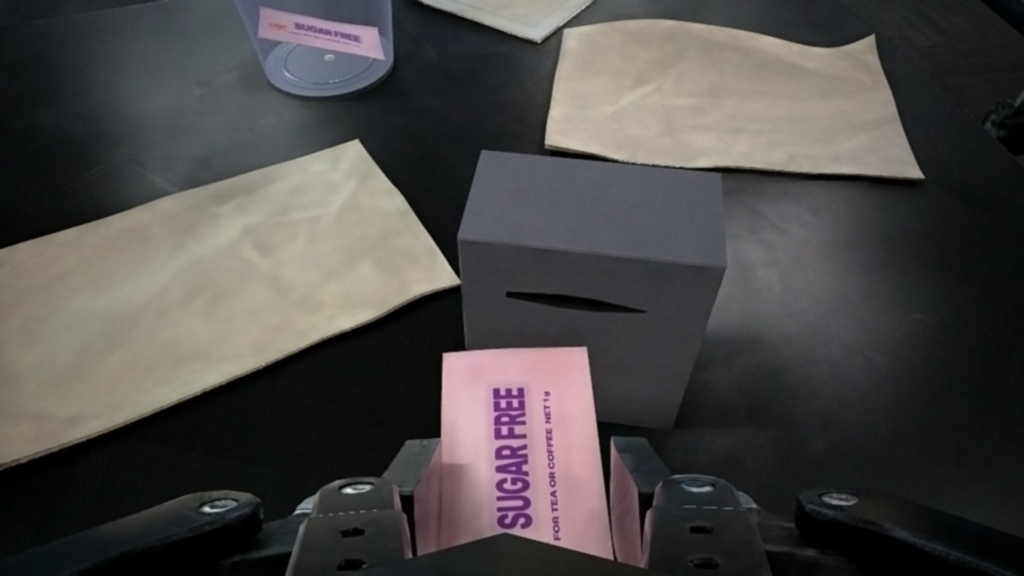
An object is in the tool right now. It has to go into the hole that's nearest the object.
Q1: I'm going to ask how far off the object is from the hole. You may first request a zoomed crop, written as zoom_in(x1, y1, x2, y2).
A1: zoom_in(330, 170, 730, 570)
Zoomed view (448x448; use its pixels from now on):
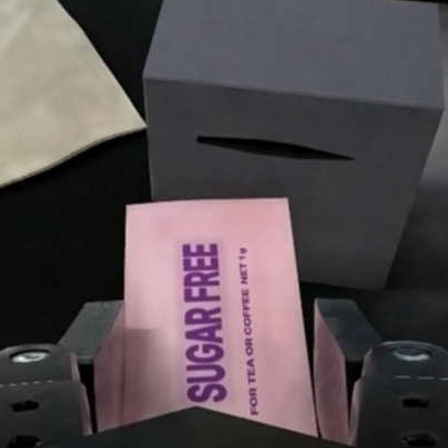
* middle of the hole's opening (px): (274, 149)
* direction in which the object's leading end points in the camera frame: [-0.04, -0.78, 0.63]
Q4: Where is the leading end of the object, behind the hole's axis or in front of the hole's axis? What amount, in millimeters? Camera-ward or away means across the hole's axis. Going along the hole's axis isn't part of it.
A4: in front, 6.7 mm
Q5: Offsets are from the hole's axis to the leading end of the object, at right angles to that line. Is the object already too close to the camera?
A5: Yes
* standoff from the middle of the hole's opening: 22.8 mm
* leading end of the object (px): (207, 200)
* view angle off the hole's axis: 50°
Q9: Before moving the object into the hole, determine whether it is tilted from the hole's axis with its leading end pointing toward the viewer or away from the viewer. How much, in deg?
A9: toward, 2°
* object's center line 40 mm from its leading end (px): (216, 378)
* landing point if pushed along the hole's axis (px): (221, 122)
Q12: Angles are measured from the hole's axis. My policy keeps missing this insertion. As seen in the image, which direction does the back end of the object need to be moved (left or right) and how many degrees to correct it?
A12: Left, 11 degrees
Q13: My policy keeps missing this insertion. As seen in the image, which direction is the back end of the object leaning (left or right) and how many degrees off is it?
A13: Right, 11 degrees
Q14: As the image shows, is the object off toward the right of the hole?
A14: No
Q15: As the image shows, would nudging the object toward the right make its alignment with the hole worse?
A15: No
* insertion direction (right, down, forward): [0.15, -0.75, 0.65]
